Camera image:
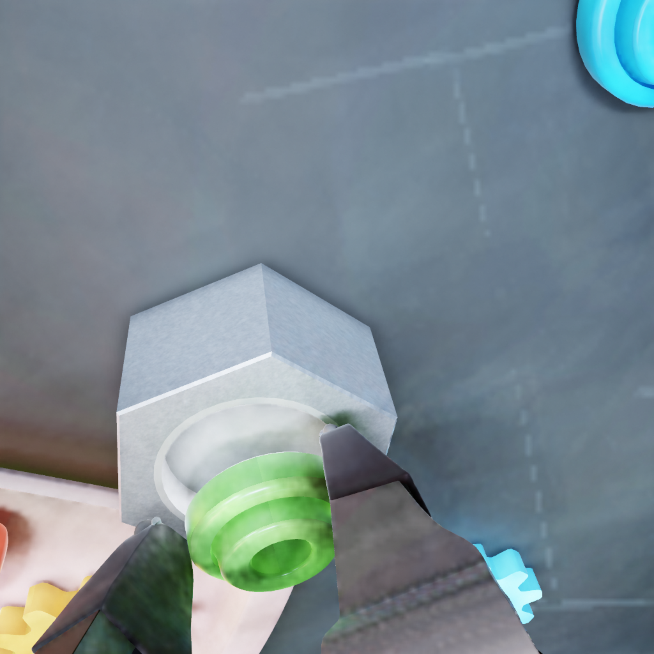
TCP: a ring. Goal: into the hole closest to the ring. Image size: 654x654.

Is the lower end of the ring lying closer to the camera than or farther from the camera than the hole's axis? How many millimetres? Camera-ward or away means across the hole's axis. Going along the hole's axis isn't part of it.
4.0 mm farther

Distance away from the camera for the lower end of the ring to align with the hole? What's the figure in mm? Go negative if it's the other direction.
-4.0

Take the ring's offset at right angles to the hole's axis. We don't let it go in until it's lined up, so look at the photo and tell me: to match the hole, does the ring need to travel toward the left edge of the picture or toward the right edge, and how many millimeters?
Toward the left edge, 2.0 mm

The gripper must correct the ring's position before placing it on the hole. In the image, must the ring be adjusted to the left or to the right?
To the left

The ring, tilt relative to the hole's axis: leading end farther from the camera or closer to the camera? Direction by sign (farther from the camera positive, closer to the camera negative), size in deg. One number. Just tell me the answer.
-5

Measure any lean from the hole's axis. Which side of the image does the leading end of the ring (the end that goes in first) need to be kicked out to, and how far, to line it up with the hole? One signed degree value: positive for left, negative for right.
-8°

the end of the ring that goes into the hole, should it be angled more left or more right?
right

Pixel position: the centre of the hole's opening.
(255, 472)

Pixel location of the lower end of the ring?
(267, 503)

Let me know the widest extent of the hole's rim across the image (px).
186

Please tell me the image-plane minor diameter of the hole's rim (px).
127

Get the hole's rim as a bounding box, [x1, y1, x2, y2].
[161, 403, 347, 531]

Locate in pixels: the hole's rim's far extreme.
(260, 531)

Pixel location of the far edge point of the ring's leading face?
(269, 548)

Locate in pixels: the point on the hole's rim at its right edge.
(347, 463)

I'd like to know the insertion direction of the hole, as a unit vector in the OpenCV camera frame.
[-0.14, -0.60, 0.79]

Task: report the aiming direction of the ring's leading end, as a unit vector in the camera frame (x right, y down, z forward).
[-0.28, -0.65, 0.71]

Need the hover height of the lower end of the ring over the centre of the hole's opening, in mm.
5.1

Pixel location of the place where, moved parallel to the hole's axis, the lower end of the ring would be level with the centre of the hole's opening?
(265, 484)

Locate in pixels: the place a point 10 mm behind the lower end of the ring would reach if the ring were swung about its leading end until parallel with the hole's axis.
(270, 544)
